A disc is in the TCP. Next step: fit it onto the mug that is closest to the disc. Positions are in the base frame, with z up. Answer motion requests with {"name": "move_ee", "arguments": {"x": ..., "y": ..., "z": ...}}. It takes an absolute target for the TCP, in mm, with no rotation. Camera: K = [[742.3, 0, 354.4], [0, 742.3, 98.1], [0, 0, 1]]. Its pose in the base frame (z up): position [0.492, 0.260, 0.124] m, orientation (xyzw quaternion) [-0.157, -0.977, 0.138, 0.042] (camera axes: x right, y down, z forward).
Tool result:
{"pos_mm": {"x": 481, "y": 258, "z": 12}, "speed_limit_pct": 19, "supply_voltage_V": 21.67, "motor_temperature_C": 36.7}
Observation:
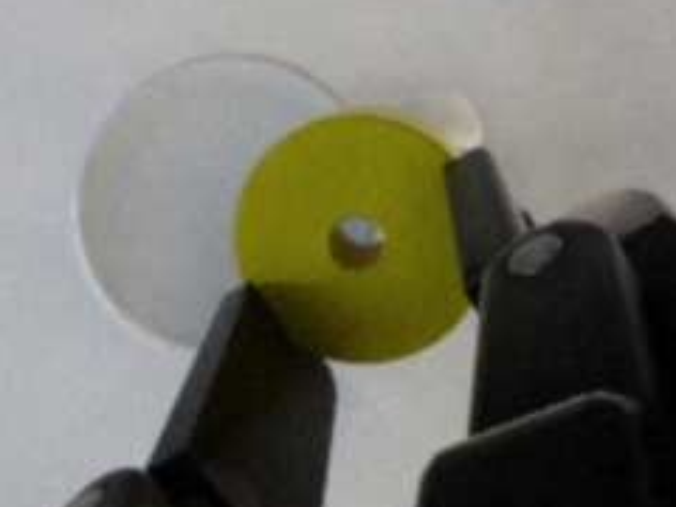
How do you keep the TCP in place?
{"name": "move_ee", "arguments": {"x": 481, "y": 258, "z": 12}}
